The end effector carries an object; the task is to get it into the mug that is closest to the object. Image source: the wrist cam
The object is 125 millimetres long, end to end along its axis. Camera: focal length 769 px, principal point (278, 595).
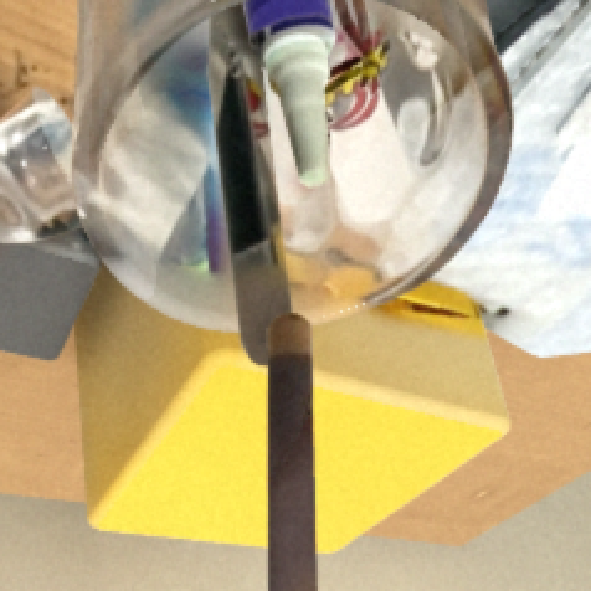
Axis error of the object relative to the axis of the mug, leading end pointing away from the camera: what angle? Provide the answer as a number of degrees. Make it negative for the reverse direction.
1
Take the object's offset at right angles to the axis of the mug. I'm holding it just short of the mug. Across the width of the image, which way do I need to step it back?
To the right.
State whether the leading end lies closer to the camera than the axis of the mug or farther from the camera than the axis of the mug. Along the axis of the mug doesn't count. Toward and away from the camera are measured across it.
Farther
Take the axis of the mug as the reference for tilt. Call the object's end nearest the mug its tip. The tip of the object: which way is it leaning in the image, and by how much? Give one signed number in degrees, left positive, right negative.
-8°
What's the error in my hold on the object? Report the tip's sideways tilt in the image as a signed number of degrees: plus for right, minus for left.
8°
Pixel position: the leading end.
(289, 322)
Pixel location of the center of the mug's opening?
(296, 198)
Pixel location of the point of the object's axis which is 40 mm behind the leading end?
(290, 526)
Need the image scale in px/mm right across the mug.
6.0
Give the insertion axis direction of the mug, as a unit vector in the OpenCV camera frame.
[-0.14, -0.93, 0.33]
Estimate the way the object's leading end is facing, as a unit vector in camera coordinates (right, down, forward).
[0.00, -0.94, 0.33]
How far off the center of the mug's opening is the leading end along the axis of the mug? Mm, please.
13.3 mm
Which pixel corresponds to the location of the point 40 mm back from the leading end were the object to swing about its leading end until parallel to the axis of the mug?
(325, 524)
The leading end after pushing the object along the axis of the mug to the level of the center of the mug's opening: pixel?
(279, 264)
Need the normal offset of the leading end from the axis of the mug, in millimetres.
14.7 mm
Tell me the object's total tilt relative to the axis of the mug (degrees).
8°
